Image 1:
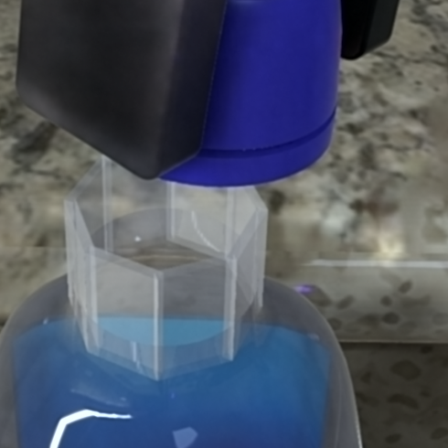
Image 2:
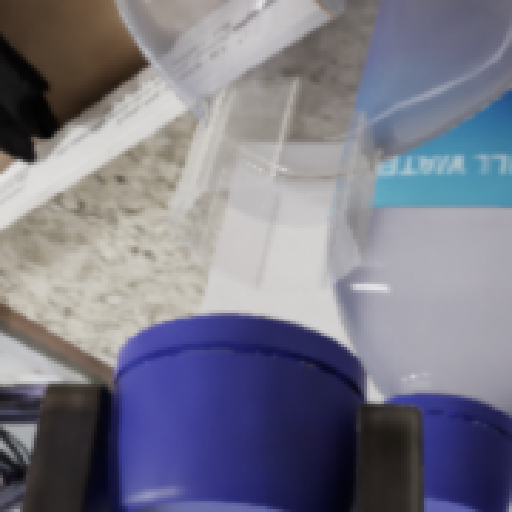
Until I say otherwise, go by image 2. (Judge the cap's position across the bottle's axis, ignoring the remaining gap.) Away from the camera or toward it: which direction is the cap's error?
Away from the camera.
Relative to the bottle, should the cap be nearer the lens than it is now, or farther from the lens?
Nearer
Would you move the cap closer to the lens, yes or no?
Yes
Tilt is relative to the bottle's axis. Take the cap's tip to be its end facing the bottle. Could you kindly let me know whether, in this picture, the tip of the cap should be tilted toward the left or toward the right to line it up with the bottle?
The tip should be tilted toward the right.
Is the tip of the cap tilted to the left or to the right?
The tip is tilted to the left.
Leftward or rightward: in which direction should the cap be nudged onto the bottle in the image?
Leftward
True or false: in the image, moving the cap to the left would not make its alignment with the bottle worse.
True
